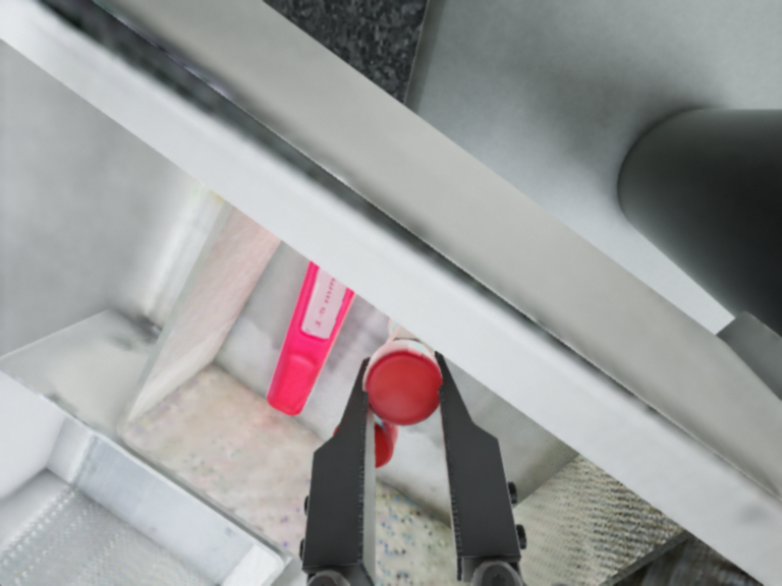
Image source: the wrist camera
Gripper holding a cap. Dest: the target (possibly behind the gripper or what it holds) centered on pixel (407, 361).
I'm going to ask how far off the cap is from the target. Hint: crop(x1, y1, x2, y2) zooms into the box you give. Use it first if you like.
crop(330, 310, 460, 440)
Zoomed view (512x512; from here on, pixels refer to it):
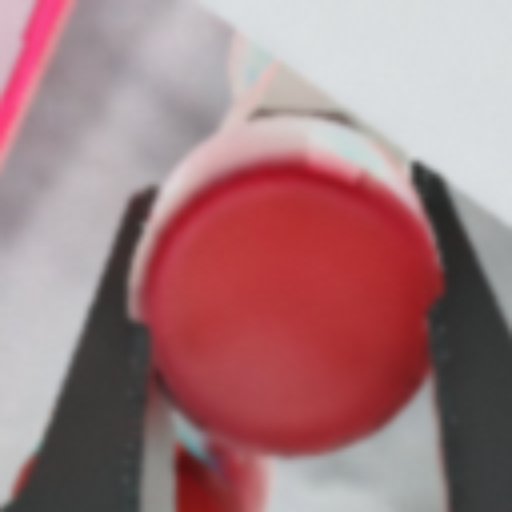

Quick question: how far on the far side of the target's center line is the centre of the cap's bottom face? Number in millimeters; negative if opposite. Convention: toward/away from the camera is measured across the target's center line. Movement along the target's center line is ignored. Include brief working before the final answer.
Leading end at (290, 257), target at (306, 202)
Gap along the axis ≈ 8.1 mm
Pushed straight on, it lands at (309, 205)
Its miss has a component of 1.6 px further from the camera
Scale that way ≈ 10.48 px/mm
Offset = 1.6 / 10.48 = 0.2 mm
=> 0.2

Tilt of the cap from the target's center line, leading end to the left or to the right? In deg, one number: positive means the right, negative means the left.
-4

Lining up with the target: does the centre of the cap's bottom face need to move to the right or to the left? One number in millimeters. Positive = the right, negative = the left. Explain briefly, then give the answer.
Leading end at (290, 257), target at (306, 202)
Gap along the axis ≈ 8.1 mm
Pushed straight on, it lands at (309, 205)
Its miss has a component of 4.5 px to the right
Scale that way ≈ 12.18 px/mm
Offset = 4.5 / 12.18 = 0.4 mm
=> -0.4

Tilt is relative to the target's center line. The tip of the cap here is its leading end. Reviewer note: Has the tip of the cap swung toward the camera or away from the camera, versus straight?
The tip has swung 17° away from the camera.
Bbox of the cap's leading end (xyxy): [146, 114, 435, 397]
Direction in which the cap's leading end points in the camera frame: [0.05, -0.12, 0.99]
